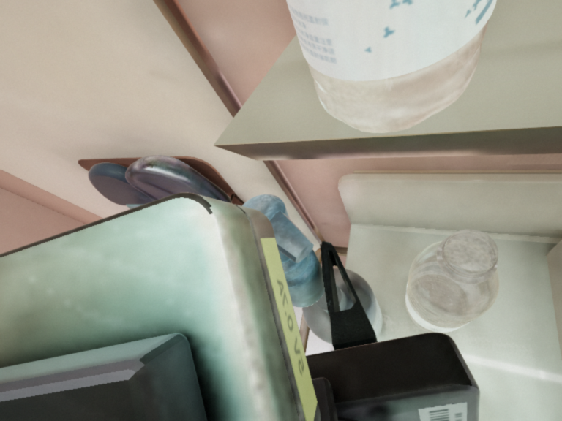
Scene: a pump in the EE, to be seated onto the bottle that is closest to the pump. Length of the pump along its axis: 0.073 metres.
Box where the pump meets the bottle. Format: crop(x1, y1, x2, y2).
crop(240, 220, 380, 360)
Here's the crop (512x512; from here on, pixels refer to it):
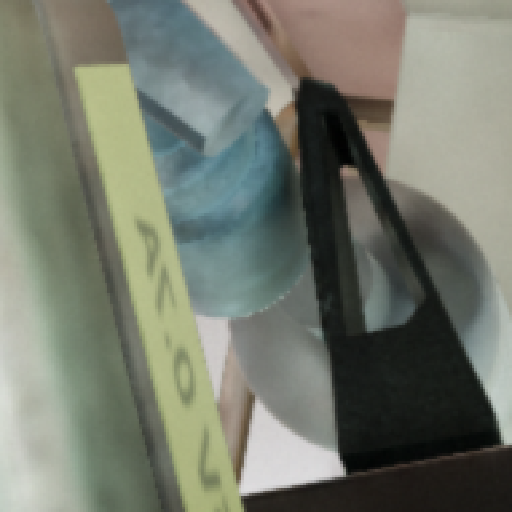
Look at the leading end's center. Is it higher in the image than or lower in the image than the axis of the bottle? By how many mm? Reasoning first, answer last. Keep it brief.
Leading end at (231, 234), bottle at (321, 276)
Gap along the axis ≈ 77.3 mm
Pushed straight on, it lands at (326, 307)
Its miss has a component of 31.4 px toward the bottom of the picture
Scale that way ≈ 4.46 px/mm
Offset = 31.4 / 4.46 = 7.0 mm
Answer: lower, 7.0 mm
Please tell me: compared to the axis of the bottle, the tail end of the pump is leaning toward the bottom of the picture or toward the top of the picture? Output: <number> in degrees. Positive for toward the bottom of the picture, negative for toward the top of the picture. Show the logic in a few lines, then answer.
Leading end at (231, 234)
30 mm back along its center line: (173, 142)
If it were straight, that would be at (172, 189)
The difference has a component of 48.6 px toward the top of the picture
At about 6.69 px/mm, that's 48.6 / 6.69 = 7.3 mm
Its tail end leans asin(7.3 / 30) = 14° that way, so its leading end points toward the bottom of the picture
Answer: -14
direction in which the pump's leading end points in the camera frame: [0.34, 0.64, 0.69]
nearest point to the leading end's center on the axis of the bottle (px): (227, 193)
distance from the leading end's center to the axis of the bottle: 7.1 mm
